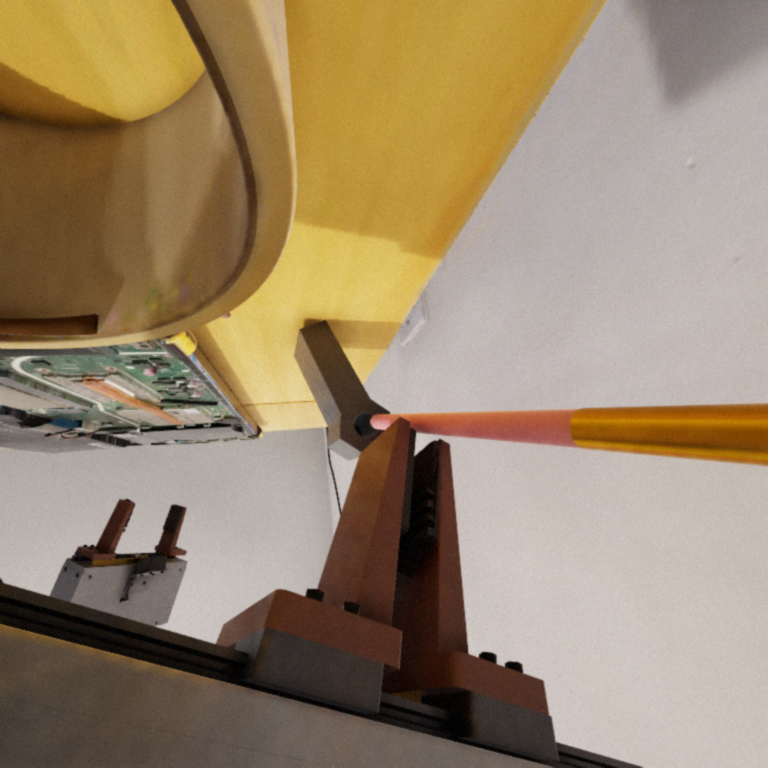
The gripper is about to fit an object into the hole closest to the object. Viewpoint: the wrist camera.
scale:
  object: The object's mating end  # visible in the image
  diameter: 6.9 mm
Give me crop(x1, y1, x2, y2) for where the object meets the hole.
crop(320, 380, 420, 480)
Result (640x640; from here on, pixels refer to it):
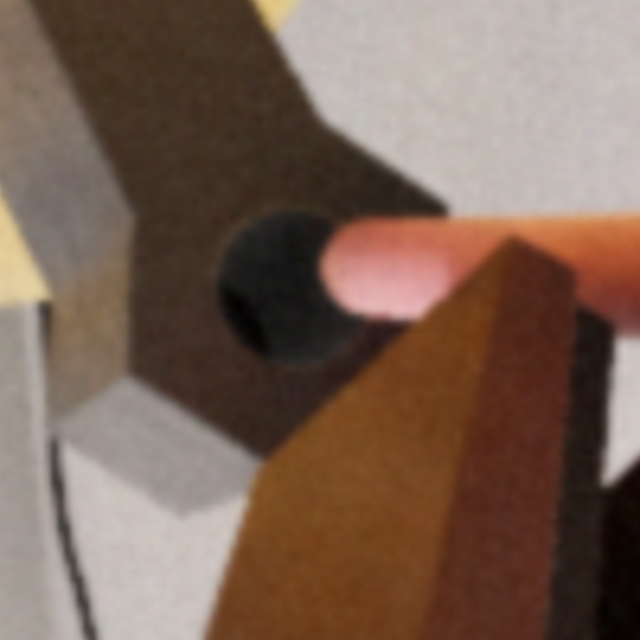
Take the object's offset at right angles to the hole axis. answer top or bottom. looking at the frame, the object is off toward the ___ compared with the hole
top
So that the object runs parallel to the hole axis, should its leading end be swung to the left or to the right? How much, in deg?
4.3° right
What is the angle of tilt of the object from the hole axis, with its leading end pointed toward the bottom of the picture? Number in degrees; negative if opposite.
-10.1
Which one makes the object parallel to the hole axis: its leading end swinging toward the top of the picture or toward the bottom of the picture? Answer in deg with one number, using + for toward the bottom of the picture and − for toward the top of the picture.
10.1
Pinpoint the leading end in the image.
(354, 266)
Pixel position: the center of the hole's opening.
(294, 286)
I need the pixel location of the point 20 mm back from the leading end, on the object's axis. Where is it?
(458, 270)
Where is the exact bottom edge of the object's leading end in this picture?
(351, 308)
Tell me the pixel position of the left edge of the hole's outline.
(217, 282)
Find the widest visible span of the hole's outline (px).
157
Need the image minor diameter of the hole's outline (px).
148
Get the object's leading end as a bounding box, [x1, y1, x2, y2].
[315, 225, 393, 308]
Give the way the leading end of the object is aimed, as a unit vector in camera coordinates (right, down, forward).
[-0.36, 0.08, 0.93]
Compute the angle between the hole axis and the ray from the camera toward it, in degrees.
17.3
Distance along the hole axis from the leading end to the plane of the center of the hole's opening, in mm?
1.5 mm
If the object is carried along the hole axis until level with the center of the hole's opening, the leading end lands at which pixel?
(349, 270)
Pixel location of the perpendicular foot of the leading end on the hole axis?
(299, 283)
